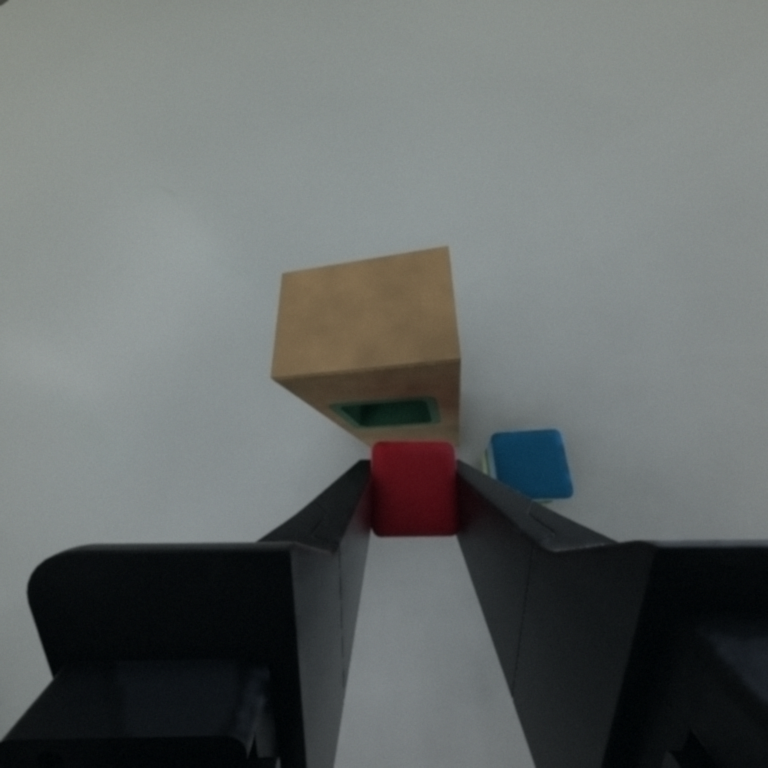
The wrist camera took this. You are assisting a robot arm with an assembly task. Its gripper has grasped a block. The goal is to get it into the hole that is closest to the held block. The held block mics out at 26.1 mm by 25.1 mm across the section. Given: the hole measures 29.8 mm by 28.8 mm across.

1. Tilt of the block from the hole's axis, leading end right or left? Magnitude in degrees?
right, 1°
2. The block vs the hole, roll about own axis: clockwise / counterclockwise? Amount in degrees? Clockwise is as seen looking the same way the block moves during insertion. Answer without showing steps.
clockwise, 16°
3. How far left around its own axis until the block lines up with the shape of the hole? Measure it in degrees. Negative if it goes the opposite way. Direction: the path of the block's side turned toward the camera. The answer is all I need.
16
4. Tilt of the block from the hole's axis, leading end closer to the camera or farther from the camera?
closer
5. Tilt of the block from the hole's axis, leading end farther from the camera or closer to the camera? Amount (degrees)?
closer, 5°
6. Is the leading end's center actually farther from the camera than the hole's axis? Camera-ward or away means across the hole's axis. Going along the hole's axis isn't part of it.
no
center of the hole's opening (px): [389, 415]
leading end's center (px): [408, 444]
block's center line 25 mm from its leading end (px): [410, 526]
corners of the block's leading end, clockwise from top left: [373, 440], [455, 440], [436, 448], [371, 447]
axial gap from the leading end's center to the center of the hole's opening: 11.9 mm
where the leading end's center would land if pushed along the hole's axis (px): [407, 409]
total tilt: 5°
